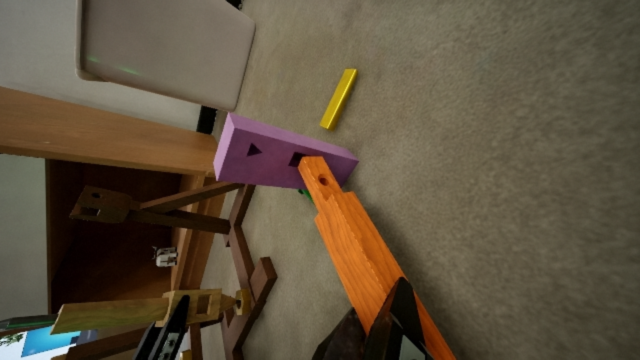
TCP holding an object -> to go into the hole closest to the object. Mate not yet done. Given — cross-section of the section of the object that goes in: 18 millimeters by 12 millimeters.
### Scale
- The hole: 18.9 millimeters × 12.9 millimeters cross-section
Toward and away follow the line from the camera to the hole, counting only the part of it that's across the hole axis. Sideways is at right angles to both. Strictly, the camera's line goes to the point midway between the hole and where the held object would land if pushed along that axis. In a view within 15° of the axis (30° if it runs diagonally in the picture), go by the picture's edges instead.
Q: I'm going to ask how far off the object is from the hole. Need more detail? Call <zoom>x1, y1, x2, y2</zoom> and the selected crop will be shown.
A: <zoom>260, 130, 360, 230</zoom>
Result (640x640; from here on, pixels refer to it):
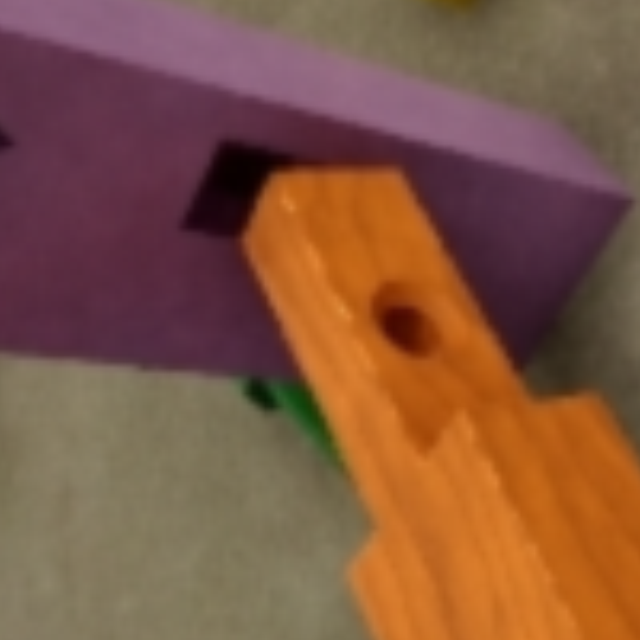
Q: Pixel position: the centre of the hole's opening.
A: [265, 198]
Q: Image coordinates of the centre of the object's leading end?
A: [320, 203]
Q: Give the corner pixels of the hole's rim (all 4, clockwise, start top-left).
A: [222, 138], [349, 169], [304, 251], [178, 228]
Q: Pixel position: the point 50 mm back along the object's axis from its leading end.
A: [499, 547]
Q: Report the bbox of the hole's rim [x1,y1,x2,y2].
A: [178, 138, 349, 251]
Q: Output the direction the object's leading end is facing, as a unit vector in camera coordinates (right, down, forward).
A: [-0.40, -0.76, 0.52]
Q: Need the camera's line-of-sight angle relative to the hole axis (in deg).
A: 42 degrees
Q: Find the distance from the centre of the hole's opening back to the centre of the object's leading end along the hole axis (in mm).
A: 3.3 mm
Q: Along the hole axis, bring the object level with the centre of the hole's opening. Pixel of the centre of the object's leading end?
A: [309, 189]
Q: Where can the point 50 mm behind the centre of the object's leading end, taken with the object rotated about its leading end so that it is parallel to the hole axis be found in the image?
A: [531, 484]
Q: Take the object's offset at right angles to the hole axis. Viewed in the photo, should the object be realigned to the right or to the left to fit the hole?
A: Left
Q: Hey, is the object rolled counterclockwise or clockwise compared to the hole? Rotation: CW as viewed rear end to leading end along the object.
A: counterclockwise
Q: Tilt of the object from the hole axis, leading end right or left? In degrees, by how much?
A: right, 7 degrees
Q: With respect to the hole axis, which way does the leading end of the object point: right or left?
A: right
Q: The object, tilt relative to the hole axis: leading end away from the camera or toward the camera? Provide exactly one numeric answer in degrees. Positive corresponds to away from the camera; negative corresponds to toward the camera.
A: -9
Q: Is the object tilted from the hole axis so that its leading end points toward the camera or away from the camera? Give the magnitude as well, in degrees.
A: toward, 9 degrees
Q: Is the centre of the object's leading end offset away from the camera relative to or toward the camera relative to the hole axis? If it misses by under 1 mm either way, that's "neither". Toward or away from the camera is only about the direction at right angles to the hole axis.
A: away
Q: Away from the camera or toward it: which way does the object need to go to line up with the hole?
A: toward
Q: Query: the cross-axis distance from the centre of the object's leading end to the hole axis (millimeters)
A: 5.9 mm
